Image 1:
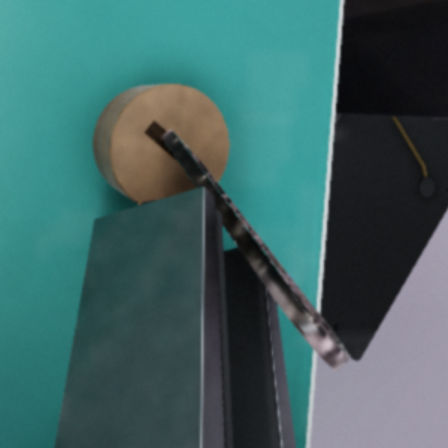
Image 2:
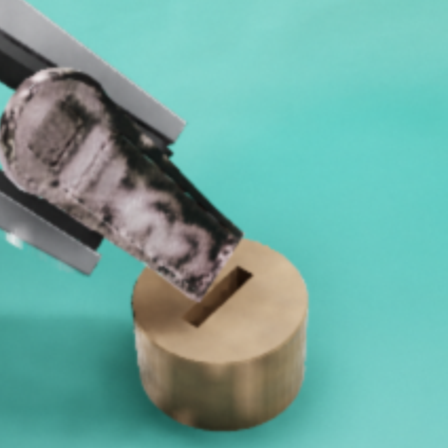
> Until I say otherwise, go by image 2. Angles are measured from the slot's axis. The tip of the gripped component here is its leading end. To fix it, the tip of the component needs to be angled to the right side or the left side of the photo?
It needs to be angled to the left side.
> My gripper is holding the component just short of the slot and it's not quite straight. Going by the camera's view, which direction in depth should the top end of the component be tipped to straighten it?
Away from the camera
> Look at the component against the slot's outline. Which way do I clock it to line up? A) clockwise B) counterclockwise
B
